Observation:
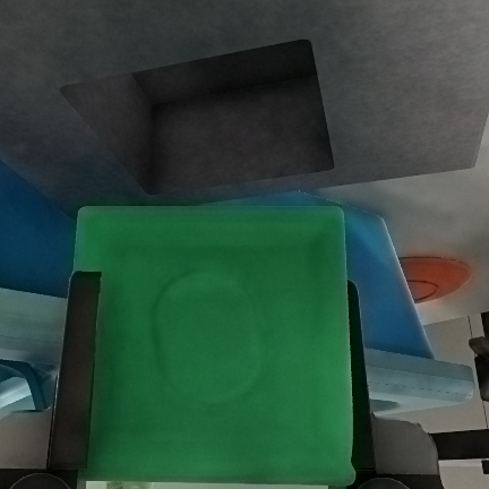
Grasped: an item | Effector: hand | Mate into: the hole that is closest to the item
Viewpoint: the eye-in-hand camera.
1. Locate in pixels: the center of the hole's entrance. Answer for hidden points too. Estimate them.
(212, 133)

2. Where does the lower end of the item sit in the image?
(213, 244)

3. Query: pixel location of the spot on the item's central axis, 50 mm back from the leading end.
(210, 458)

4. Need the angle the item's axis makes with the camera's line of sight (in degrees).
72°

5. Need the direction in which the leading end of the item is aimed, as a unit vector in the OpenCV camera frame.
[0.02, -0.96, 0.28]

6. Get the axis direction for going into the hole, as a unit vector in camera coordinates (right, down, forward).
[-0.01, -0.94, 0.35]

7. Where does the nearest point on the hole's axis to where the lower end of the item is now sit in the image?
(213, 229)

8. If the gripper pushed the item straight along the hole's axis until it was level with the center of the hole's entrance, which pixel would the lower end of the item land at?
(213, 151)

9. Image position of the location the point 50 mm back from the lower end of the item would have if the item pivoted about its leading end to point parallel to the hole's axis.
(216, 458)

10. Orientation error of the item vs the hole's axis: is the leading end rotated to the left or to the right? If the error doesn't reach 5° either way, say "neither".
neither

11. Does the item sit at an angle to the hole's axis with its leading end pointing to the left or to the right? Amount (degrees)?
right, 1°

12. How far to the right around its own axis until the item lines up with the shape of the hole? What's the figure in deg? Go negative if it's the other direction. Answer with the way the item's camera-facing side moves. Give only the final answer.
-14

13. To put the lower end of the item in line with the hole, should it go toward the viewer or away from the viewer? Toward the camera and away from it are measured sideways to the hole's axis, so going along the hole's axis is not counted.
toward

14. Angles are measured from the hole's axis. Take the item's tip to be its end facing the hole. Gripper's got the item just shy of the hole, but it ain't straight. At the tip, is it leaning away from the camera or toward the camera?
Toward

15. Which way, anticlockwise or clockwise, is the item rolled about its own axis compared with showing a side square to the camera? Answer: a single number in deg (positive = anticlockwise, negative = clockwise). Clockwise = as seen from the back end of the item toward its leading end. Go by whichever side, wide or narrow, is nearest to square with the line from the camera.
2
